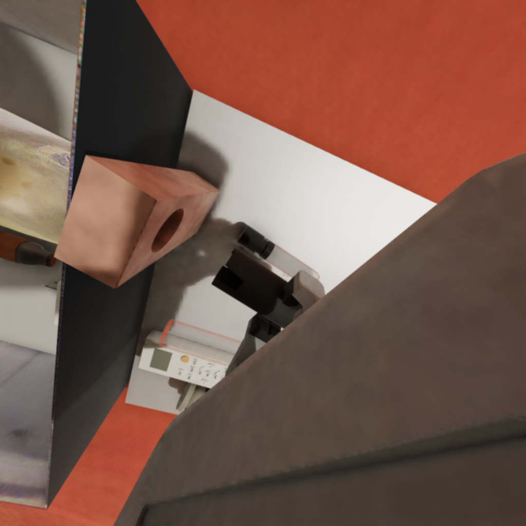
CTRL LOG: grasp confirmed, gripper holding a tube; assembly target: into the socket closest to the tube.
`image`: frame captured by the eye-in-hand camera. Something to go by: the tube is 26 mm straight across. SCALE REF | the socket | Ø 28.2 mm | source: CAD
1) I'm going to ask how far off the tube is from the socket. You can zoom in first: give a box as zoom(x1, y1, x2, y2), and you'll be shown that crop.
zoom(150, 190, 370, 410)
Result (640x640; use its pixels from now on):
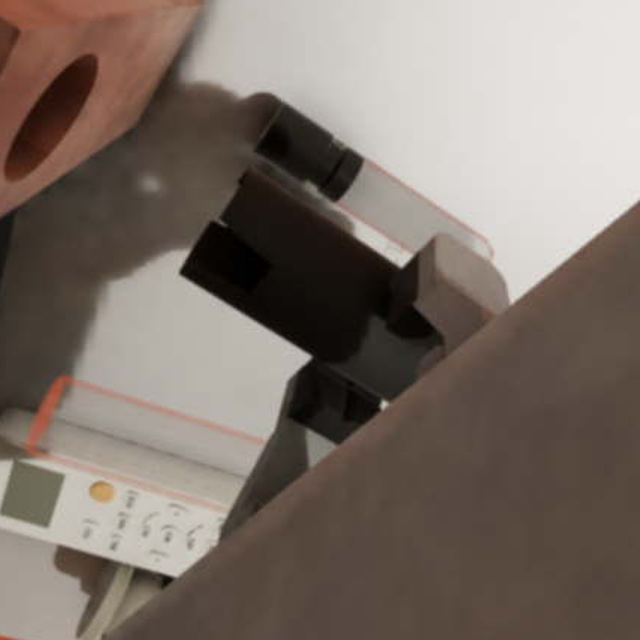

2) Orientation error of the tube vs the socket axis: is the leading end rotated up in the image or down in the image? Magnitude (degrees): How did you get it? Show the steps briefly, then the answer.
Leading end at (214, 219)
50 mm back along its center line: (408, 344)
If it were straight, that would be at (412, 340)
The difference has a component of 5.4 px down in the image
At about 4.6 px/mm, that's 5.4 / 4.6 = 1.2 mm
Its tail end leans asin(1.2 / 50) = 1° that way, so its leading end points up in the image
So: Up, 1 degree

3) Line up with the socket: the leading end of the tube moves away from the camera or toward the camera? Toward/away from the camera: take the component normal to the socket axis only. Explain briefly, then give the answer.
Leading end at (214, 219), socket at (54, 118)
Gap along the axis ≈ 34.9 mm
Pushed straight in, it lands at (58, 123)
Its miss has a component of 6.2 px away from the camera
Scale that way ≈ 1.45 px/mm
Offset = 6.2 / 1.45 = 4.3 mm
So: Toward
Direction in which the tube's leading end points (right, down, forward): [-0.81, -0.55, -0.19]
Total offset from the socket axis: 4.3 mm
